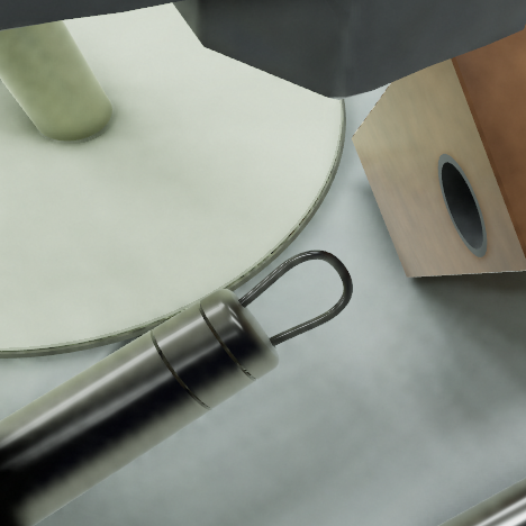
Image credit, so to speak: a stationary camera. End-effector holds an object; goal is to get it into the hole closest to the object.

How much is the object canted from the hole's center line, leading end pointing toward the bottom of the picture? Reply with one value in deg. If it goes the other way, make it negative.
-12

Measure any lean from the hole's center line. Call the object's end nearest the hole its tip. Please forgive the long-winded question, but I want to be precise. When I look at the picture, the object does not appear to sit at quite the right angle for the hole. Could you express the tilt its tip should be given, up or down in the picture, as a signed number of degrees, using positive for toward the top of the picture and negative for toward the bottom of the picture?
-12°

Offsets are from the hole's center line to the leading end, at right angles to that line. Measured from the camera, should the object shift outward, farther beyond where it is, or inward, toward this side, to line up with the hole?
Outward

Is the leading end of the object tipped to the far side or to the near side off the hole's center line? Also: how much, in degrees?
Near side, 4°

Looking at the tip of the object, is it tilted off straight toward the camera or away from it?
Toward

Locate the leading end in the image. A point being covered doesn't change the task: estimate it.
(346, 267)

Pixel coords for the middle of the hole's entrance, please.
(461, 206)

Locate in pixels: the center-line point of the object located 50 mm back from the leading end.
(46, 454)

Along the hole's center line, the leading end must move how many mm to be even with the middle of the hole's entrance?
23.4 mm

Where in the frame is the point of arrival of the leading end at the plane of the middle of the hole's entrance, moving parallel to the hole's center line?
(472, 219)

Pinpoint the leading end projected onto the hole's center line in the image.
(336, 251)
